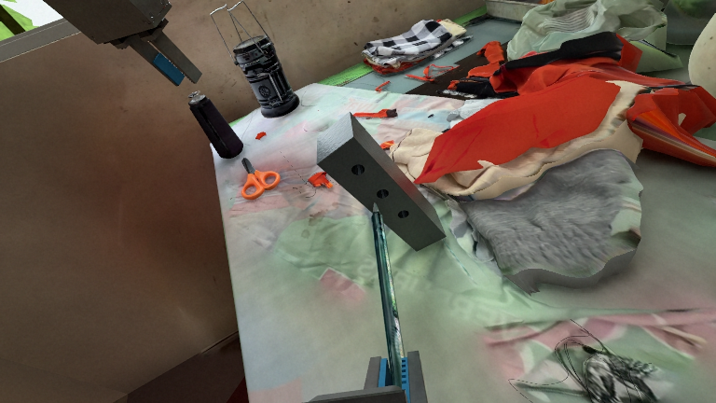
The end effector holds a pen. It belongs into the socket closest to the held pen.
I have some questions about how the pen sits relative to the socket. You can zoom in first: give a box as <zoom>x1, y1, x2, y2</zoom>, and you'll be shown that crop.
<zoom>310, 140, 410, 240</zoom>
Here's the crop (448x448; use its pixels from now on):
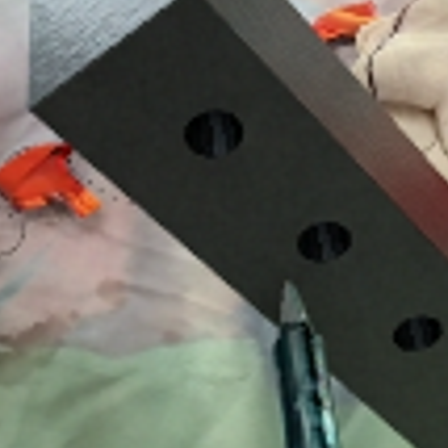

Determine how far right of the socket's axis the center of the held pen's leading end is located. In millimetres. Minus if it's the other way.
-8

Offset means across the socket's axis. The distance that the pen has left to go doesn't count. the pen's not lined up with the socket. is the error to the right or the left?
to the left

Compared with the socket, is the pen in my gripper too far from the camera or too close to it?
It's too close to the camera.

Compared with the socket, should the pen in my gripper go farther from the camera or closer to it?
It should go farther from the camera.

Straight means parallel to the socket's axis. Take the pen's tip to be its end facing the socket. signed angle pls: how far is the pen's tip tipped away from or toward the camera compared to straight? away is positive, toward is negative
-6°

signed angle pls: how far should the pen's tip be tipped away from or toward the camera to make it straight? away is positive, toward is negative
+6°
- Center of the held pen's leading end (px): x=288, y=278
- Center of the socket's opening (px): x=324, y=242
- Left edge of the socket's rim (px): x=297, y=247
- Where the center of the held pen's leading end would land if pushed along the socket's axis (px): x=278, y=226
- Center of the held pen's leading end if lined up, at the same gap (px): x=336, y=294
